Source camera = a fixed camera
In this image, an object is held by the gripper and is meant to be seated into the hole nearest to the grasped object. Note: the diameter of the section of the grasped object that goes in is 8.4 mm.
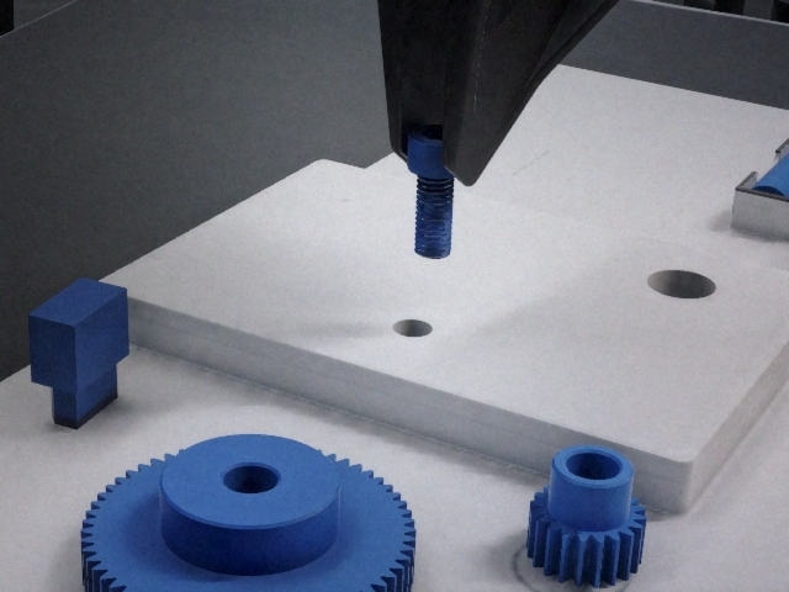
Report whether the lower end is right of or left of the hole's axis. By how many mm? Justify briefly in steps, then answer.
Lower end at (432, 252), hole at (412, 327)
Gap along the axis ≈ 19.3 mm
Pushed straight in, it lands at (428, 329)
Its miss has a component of 15.4 px right
Scale that way ≈ 4.36 px/mm
Offset = 15.4 / 4.36 = 3.5 mm
Final answer: 3.5 mm right

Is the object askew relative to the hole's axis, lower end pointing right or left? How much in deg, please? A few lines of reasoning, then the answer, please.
Lower end at (432, 252)
20 mm back along its center line: (437, 169)
If it were straight, that would be at (437, 168)
The difference has a component of 0.3 px left
At about 4.56 px/mm, that's 0.3 / 4.56 = 0.1 mm
Its top leans asin(0.1 / 20) = 0° that way
Final answer: 0°

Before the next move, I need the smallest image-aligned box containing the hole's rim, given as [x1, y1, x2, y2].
[393, 319, 432, 336]

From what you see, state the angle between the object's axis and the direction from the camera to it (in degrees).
65

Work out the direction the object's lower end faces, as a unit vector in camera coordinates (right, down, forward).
[-0.04, 0.90, 0.44]
